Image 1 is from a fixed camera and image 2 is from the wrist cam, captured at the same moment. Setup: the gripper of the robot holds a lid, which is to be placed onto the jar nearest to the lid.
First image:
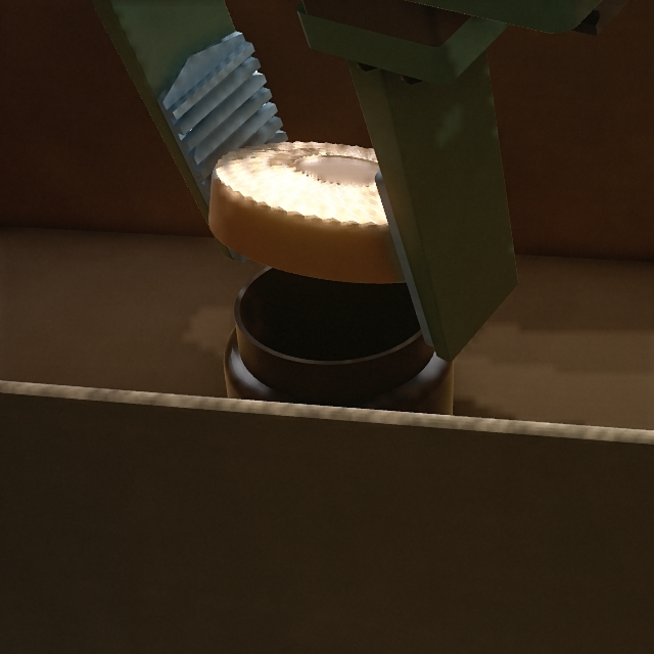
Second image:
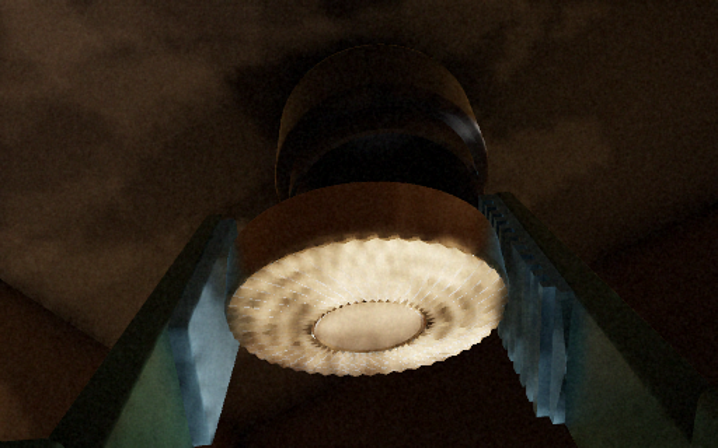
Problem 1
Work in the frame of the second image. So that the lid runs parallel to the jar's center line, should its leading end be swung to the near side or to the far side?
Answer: far side
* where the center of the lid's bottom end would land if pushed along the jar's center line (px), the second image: (359, 202)
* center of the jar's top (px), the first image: (335, 302)
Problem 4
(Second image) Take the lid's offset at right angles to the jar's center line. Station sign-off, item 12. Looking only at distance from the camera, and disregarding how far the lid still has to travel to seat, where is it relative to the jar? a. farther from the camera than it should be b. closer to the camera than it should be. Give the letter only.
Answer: b
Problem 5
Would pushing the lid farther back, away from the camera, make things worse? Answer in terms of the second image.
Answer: No
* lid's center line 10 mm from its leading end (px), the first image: (344, 187)
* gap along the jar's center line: 22 mm
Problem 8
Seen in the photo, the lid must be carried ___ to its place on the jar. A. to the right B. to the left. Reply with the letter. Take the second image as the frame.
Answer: A
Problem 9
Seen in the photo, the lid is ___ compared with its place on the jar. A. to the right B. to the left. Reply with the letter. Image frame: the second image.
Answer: B
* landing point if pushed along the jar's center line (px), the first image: (343, 319)
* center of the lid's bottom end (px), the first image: (339, 233)
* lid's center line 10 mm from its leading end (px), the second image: (367, 311)
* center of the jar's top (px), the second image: (386, 214)
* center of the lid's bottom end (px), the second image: (364, 268)
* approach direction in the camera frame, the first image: [0.05, 0.81, 0.58]
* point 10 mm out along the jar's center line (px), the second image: (389, 241)
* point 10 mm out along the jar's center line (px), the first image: (333, 265)
